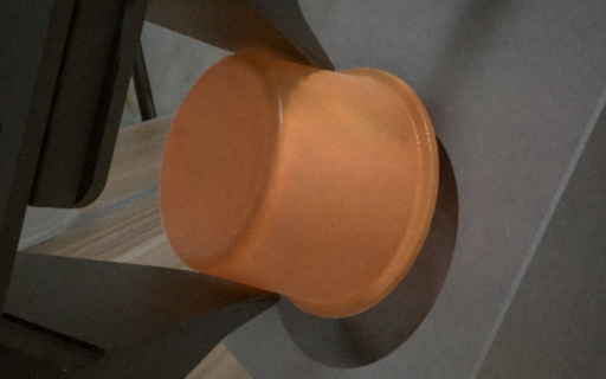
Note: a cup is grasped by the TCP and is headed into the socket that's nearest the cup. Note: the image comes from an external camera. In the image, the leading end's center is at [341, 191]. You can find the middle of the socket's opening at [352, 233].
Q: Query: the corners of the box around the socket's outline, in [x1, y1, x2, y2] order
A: [272, 108, 458, 369]

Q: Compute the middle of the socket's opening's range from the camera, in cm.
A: 17.5 cm

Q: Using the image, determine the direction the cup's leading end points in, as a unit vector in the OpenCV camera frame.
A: [0.76, 0.18, 0.62]

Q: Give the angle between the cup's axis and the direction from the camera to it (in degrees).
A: 49°

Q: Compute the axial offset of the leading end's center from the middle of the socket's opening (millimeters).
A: 4.2 mm

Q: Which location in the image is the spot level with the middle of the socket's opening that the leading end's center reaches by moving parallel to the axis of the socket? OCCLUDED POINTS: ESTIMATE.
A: [353, 195]

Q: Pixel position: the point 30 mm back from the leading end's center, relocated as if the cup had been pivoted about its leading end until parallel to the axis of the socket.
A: [243, 157]

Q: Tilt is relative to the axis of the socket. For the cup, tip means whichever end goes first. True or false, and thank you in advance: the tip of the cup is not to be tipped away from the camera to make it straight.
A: True

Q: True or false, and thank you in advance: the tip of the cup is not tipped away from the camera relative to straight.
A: False

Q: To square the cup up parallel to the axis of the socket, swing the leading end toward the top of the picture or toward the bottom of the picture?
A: down

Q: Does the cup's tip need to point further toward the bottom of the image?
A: Yes

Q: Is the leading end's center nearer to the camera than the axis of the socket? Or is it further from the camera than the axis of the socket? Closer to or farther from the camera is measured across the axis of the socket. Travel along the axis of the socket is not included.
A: further

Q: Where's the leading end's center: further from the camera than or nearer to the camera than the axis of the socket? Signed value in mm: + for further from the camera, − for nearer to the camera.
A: 4.3

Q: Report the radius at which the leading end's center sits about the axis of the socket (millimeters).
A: 10.1 mm
